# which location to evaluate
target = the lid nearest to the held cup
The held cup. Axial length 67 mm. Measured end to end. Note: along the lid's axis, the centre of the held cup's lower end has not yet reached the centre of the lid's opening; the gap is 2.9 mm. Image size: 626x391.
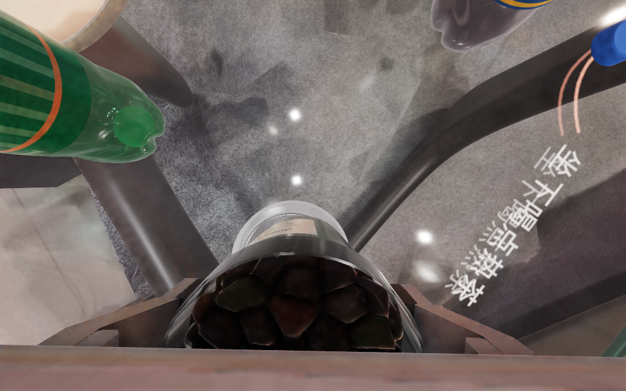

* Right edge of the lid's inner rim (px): (343, 273)
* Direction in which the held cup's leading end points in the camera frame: [-0.02, -0.14, 0.99]

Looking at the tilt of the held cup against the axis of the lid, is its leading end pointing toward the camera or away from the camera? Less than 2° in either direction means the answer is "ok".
Toward

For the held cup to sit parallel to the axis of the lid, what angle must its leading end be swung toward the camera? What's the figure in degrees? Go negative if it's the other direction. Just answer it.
-4
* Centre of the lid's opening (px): (291, 263)
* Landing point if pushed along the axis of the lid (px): (302, 257)
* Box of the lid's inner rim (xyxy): [238, 211, 343, 314]

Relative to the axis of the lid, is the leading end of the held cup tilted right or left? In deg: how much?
Left, 2°
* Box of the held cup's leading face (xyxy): [256, 215, 347, 301]

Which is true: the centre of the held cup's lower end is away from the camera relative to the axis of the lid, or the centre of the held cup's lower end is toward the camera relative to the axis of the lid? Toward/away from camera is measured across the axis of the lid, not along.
Toward

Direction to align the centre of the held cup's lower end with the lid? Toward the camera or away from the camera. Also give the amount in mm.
Away, 5 mm
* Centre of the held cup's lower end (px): (302, 259)
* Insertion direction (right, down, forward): [-0.01, -0.07, 1.00]

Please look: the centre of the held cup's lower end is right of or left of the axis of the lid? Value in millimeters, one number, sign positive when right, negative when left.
6

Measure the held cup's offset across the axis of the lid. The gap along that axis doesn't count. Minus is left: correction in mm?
-6 mm
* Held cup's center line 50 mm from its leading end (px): (297, 327)
